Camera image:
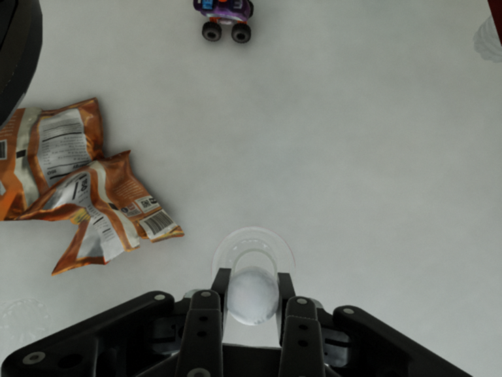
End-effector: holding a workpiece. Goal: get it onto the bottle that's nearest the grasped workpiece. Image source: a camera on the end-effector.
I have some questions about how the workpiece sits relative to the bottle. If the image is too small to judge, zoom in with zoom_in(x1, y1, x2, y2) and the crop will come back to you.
zoom_in(170, 200, 320, 350)
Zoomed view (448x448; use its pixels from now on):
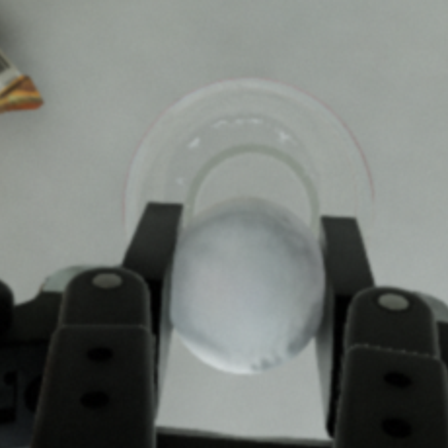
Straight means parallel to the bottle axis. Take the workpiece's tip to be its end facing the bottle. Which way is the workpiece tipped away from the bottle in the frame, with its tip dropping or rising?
rising
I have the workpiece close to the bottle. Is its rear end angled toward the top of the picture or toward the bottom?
Bottom
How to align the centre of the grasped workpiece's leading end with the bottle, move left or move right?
Right
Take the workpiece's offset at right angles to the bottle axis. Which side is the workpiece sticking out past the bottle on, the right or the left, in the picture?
left
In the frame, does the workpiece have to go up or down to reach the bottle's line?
It has to go up in the frame.
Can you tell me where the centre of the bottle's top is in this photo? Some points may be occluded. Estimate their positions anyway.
(252, 214)
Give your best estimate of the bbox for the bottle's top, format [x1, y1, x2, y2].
[194, 154, 310, 276]
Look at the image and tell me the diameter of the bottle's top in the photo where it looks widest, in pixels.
121
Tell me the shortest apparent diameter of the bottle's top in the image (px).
114
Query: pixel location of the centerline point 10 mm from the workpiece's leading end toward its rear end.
(245, 292)
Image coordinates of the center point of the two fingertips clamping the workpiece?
(246, 256)
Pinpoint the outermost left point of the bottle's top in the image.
(193, 214)
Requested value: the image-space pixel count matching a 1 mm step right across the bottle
5.2
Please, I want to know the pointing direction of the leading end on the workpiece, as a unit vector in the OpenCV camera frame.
[0.03, 0.01, 1.00]
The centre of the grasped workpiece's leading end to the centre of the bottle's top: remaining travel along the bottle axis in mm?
Unclear from nearly end-on: about 0 to 12 mm. A side view would help.
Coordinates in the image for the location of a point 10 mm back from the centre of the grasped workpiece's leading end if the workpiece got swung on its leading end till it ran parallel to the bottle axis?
(246, 279)
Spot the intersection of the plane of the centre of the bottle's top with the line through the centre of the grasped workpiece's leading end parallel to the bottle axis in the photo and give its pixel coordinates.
(247, 269)
